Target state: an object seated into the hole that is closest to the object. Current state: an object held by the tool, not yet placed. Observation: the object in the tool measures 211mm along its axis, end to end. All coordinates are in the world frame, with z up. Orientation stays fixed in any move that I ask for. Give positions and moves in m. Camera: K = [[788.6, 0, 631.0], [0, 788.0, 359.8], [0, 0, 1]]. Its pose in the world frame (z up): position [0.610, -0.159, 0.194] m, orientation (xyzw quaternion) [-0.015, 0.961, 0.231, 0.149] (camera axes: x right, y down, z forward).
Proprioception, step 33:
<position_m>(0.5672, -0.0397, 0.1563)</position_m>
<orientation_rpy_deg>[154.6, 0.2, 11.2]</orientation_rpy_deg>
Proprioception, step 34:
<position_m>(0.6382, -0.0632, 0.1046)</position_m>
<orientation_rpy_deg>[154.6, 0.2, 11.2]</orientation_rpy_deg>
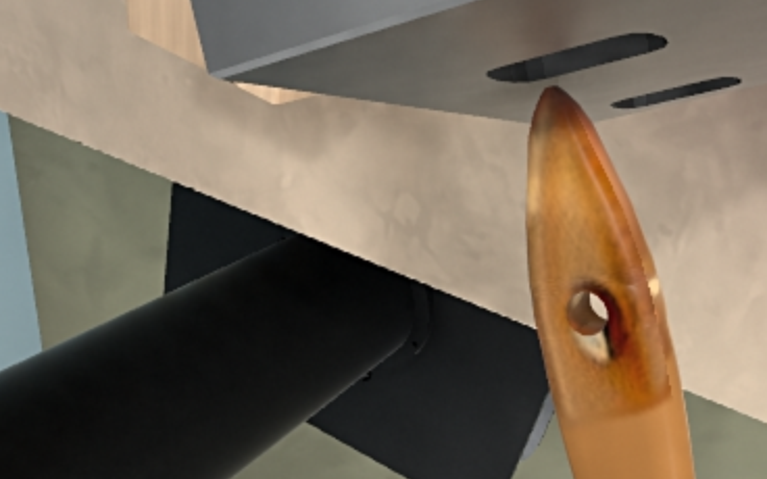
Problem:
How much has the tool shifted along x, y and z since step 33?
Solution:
(0.0710, -0.0235, -0.0517)
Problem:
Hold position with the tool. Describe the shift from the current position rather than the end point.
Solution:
(0.0000, 0.0000, 0.0000)
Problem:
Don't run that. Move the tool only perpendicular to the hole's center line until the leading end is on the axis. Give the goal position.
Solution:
(0.6316, -0.0662, 0.1108)
